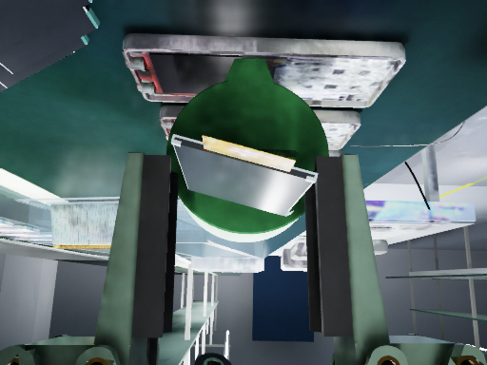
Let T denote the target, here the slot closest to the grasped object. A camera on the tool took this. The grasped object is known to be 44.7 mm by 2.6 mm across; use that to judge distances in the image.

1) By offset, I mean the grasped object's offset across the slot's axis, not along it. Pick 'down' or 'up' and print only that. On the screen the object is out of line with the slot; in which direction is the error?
down
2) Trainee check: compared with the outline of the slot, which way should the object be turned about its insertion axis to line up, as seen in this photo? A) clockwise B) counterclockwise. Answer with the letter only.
B
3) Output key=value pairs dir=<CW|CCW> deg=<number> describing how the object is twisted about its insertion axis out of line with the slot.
dir=CW deg=14
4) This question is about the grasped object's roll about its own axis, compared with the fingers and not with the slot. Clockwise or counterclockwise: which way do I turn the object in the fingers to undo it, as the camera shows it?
counterclockwise
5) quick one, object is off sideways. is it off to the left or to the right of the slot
to the left
